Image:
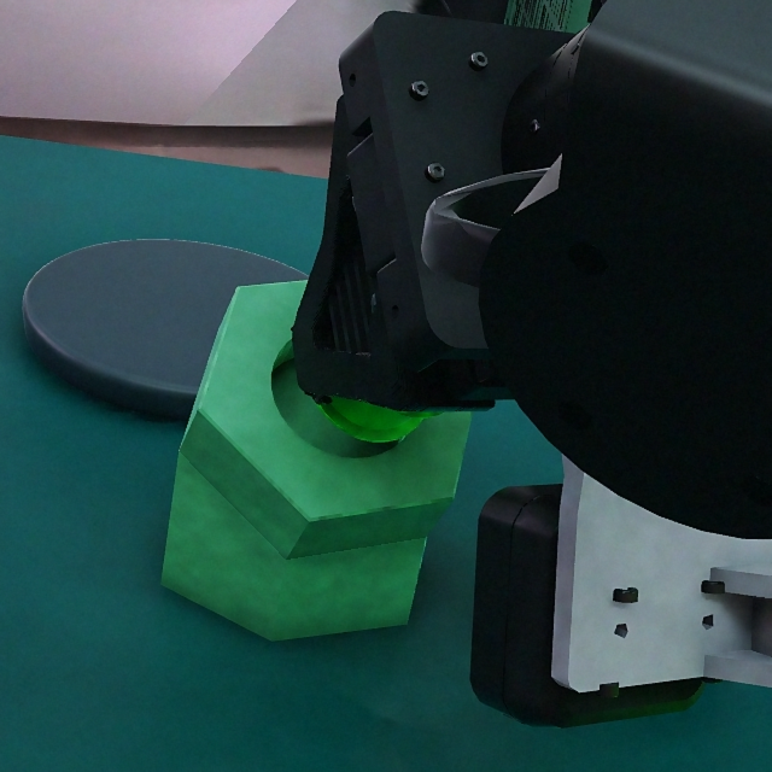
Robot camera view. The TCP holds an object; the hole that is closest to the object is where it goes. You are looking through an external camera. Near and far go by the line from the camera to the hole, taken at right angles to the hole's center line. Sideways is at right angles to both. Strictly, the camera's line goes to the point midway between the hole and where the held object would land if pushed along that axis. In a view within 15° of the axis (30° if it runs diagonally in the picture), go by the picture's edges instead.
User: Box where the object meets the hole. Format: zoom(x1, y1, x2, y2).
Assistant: zoom(260, 230, 560, 530)
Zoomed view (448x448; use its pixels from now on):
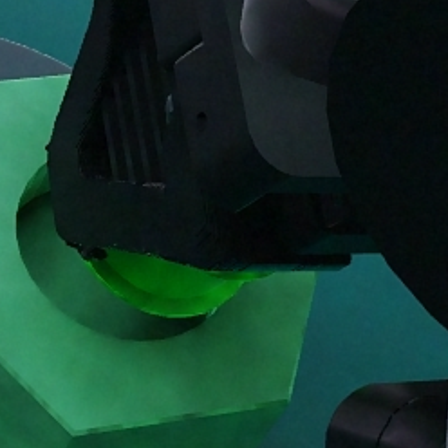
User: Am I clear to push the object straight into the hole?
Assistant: Not yet. Tilt the object's back end 15 degrees to the left, pivoting on its leading end. Move the object 0.19 cm to the left and 0.18 cm nearer to the camera. Then slide it straight in.
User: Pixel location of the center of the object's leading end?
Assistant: (154, 215)
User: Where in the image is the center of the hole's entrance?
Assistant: (126, 240)
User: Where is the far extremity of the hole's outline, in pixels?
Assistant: (172, 160)
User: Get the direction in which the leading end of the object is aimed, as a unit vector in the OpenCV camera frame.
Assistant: [-0.51, 0.33, 0.80]
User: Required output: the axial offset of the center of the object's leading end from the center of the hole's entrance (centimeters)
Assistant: 0.73 cm
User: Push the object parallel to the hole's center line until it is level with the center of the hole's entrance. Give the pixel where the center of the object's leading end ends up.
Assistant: (141, 238)
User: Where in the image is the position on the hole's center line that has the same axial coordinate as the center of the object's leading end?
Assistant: (139, 216)
